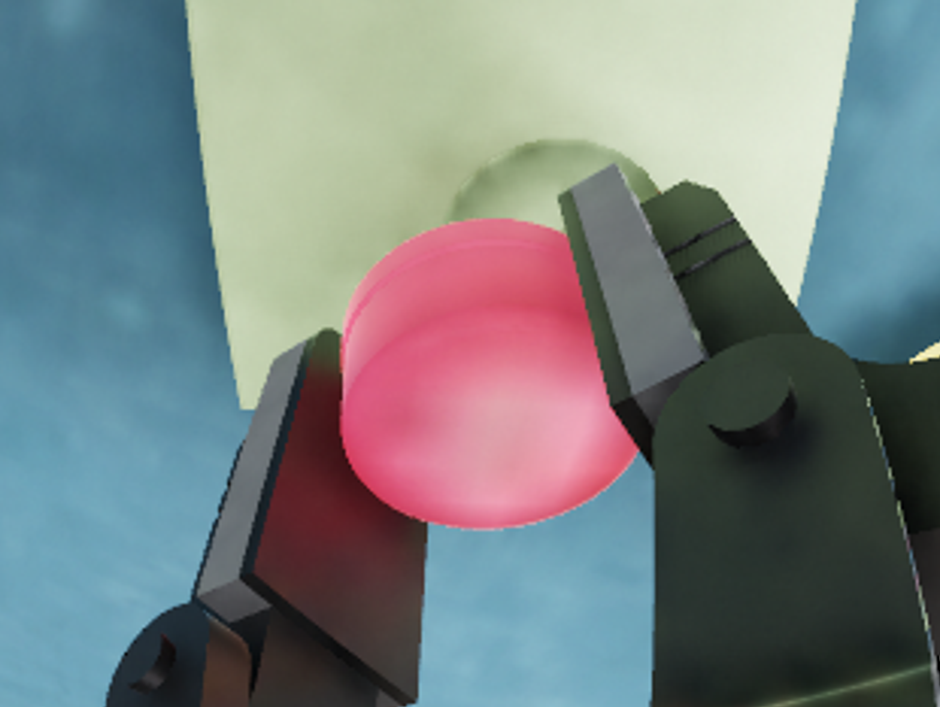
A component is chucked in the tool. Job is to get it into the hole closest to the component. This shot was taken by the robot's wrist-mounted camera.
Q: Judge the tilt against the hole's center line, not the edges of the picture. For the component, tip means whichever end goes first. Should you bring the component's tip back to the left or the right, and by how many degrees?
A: The right, 3°
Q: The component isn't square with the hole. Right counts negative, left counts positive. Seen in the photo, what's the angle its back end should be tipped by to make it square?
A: 3°
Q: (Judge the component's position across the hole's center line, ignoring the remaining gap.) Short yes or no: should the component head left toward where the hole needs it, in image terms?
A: No
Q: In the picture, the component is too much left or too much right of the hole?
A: Too much left
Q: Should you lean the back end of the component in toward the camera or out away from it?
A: toward
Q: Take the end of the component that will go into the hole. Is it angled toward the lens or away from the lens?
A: Toward the lens
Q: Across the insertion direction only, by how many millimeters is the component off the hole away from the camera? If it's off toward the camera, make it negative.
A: -3.7 mm
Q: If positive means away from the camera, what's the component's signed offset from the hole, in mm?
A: -3.7 mm
